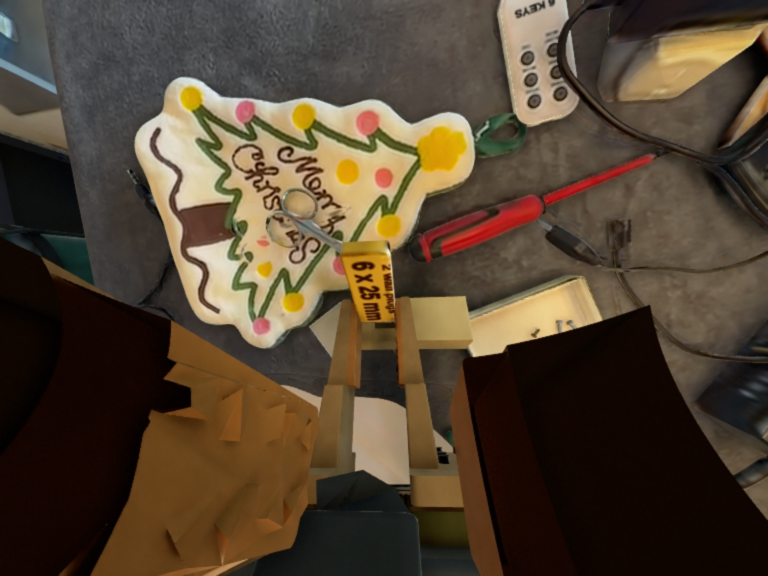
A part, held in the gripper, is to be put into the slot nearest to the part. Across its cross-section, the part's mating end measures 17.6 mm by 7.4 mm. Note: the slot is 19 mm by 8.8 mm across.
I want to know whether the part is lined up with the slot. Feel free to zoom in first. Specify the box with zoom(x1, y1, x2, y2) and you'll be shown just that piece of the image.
zoom(290, 190, 450, 350)
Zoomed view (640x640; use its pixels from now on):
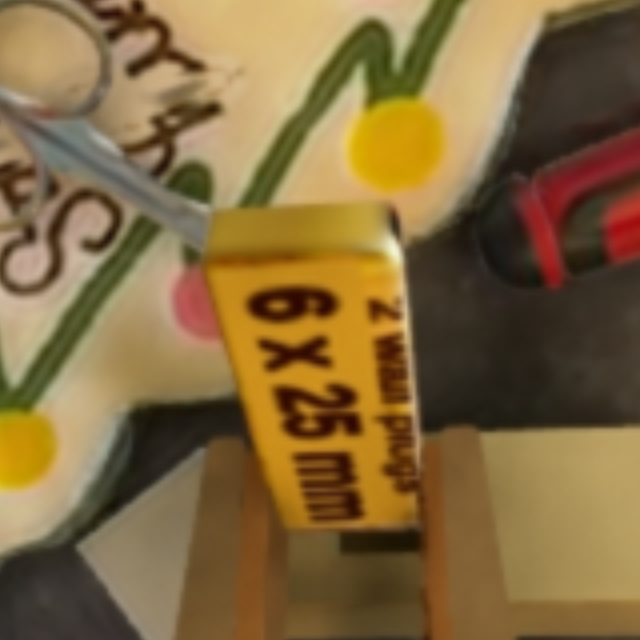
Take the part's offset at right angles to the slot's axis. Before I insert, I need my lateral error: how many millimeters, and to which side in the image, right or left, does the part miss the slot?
5.3 mm, left
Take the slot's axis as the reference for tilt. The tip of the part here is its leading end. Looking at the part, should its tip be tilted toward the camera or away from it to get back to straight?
away
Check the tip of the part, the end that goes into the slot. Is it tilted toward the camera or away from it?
Toward the camera
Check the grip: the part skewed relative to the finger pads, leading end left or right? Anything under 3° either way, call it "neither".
neither
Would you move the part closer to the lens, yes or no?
No
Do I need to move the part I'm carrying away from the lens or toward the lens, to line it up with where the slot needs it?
I need to move it away from the lens.
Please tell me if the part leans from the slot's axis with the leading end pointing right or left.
left
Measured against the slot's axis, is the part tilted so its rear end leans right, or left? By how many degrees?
3° right
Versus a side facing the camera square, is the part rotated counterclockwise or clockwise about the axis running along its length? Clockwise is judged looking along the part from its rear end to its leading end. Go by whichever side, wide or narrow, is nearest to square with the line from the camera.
clockwise
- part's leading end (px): [352, 509]
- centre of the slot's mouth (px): [399, 521]
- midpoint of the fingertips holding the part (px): [348, 464]
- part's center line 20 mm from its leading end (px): [332, 398]
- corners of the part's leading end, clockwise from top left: [283, 486], [425, 482], [426, 533], [277, 537]
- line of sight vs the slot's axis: 21°
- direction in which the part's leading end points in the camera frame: [0.08, 0.67, 0.74]
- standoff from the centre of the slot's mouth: 9.6 mm
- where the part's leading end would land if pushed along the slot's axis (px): [361, 537]
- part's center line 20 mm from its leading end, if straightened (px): [329, 434]
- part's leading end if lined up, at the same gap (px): [394, 492]
